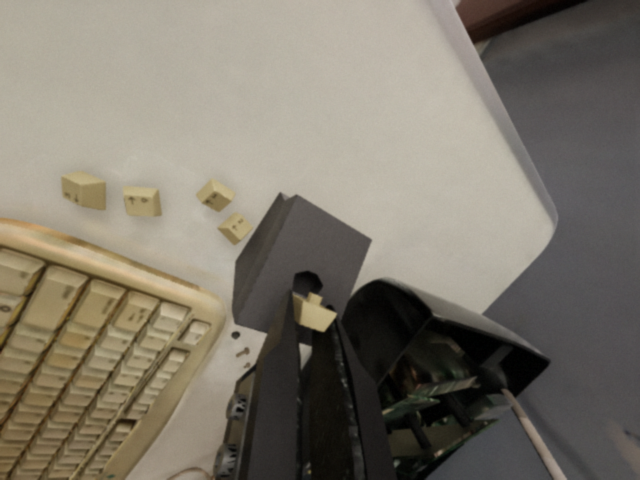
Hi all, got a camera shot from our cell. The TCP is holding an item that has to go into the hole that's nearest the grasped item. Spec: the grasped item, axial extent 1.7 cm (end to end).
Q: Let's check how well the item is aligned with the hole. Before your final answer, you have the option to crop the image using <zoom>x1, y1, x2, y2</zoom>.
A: <zoom>240, 240, 340, 340</zoom>
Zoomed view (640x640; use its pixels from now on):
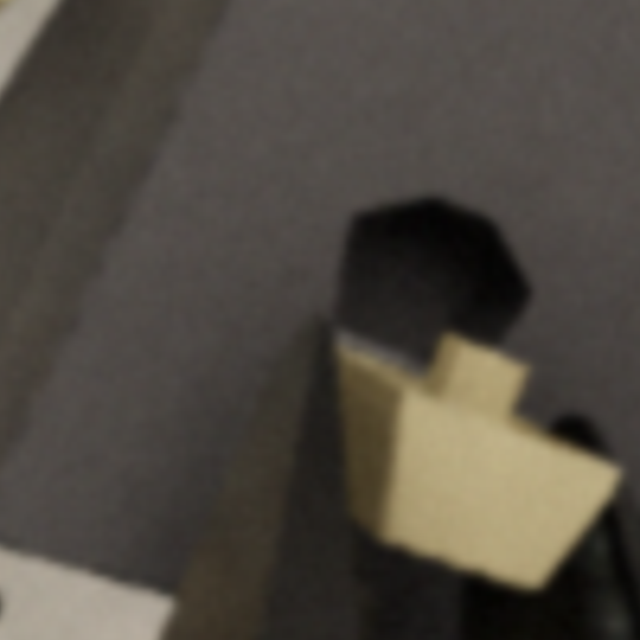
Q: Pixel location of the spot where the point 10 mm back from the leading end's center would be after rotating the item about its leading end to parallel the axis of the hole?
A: x=458, y=448
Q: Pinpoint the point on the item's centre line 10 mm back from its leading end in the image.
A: x=460, y=445
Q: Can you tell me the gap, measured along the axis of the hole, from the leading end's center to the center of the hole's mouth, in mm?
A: 14 mm
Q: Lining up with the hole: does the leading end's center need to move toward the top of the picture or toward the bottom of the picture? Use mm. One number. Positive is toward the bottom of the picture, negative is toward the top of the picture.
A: -6
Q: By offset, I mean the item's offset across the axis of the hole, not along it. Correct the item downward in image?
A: No
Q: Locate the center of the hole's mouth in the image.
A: x=432, y=286
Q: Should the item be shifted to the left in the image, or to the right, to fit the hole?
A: It should be shifted to the right.
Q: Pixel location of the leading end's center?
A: x=404, y=407
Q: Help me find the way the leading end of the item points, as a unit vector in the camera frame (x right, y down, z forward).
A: [-0.44, 0.01, 0.90]
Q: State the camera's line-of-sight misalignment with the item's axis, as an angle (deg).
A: 27°
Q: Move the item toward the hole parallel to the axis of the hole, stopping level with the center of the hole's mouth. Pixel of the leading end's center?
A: x=344, y=362
